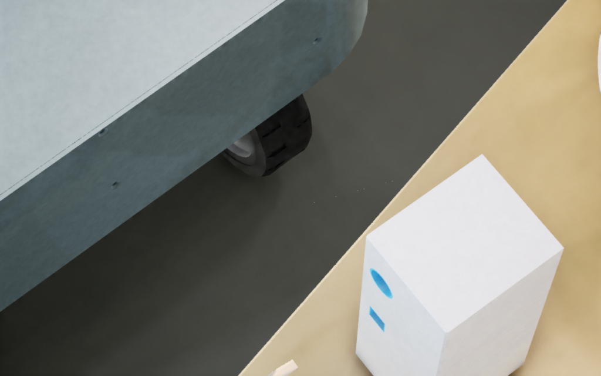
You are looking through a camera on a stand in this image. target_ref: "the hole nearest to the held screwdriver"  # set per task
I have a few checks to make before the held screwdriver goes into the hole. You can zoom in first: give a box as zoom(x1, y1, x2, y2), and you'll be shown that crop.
zoom(250, 166, 460, 376)
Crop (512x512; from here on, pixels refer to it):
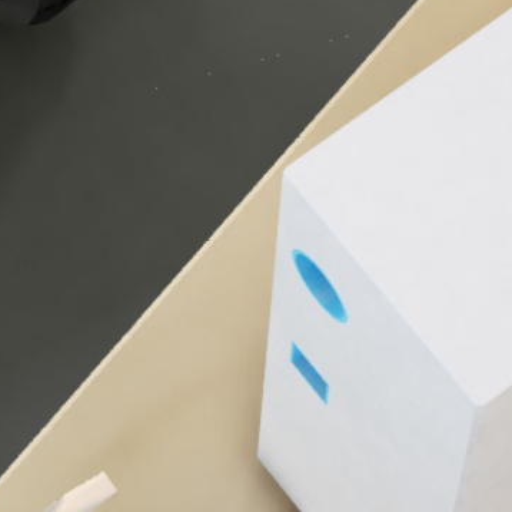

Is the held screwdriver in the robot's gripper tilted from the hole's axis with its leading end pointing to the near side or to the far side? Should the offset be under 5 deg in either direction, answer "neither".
far side

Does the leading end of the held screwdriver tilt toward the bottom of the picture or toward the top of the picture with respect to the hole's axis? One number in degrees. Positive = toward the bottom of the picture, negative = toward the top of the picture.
3.0

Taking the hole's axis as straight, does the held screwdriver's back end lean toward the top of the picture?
yes

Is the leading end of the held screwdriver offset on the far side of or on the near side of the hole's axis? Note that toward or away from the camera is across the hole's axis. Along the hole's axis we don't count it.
far side

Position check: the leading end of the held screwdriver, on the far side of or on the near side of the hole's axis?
far side

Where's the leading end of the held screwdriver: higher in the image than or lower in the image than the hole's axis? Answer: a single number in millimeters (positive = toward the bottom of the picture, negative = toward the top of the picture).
5

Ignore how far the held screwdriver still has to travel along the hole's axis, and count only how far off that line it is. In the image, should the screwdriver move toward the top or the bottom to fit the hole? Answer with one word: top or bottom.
top

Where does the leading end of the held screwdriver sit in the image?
(110, 482)

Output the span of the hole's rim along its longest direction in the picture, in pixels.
79 px

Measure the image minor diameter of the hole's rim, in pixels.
20 px

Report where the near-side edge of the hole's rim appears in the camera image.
(327, 280)

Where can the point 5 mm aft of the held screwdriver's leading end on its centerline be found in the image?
(77, 503)

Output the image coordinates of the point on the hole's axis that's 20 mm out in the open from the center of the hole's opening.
(190, 378)

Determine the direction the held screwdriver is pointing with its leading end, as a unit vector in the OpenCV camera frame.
[0.80, -0.48, 0.35]

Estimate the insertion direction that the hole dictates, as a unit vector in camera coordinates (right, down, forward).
[0.80, -0.55, 0.24]

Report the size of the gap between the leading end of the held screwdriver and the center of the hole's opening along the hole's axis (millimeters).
34 mm

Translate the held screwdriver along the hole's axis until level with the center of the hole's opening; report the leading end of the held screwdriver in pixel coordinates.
(329, 324)
